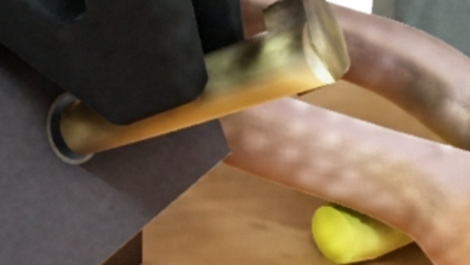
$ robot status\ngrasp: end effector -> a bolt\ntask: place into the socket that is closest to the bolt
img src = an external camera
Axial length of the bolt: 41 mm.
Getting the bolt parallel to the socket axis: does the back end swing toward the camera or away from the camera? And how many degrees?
away, 2 degrees

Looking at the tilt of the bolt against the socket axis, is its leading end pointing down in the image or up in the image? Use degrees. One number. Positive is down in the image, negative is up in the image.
4

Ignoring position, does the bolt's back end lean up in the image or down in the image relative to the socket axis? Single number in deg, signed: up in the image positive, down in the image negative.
4

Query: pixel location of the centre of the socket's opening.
(74, 127)

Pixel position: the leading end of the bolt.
(77, 128)

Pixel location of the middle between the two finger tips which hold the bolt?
(182, 91)

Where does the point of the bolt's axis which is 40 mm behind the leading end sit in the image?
(325, 48)

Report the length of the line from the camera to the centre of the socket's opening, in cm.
14.1 cm

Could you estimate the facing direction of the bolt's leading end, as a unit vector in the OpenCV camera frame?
[-0.73, 0.20, 0.66]

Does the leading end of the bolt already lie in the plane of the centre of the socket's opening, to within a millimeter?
yes

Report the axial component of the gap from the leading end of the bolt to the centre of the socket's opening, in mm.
1.0 mm

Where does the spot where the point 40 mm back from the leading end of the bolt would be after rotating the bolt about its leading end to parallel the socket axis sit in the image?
(339, 73)

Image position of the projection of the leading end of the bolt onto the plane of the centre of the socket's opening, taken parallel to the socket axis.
(72, 129)
